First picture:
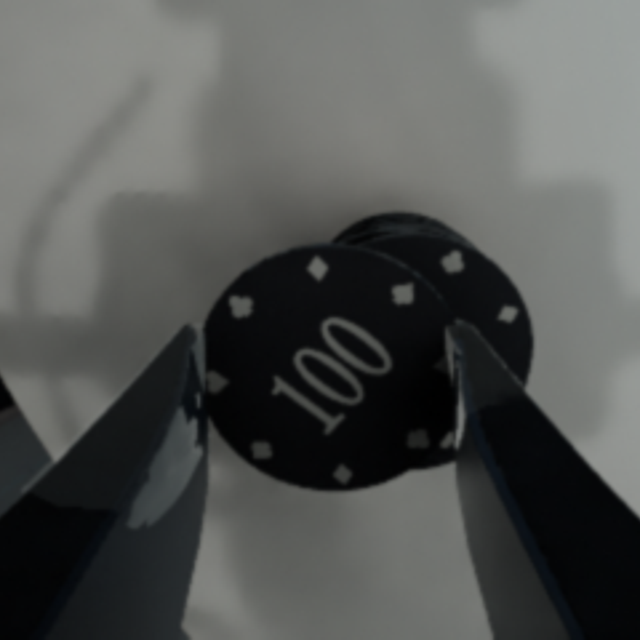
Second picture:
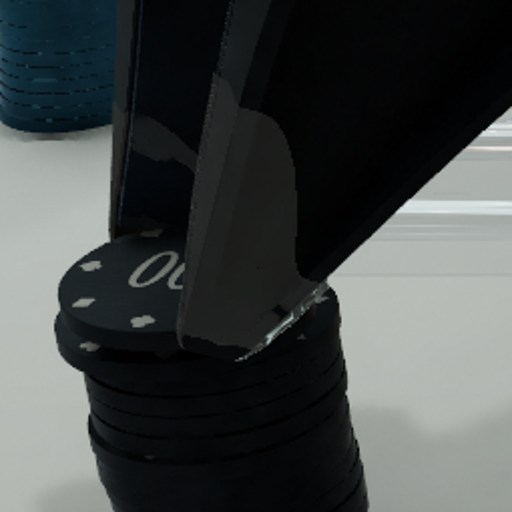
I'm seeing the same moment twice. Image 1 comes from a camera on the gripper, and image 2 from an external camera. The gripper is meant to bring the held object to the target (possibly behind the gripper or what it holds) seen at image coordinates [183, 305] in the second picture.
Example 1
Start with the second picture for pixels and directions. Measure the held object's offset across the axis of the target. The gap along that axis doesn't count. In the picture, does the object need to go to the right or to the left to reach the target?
It needs to go to the left.

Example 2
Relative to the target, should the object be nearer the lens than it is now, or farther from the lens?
Farther

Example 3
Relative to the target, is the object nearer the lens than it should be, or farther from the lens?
Nearer

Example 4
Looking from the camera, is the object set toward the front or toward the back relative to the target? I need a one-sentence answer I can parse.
It is set toward the front.
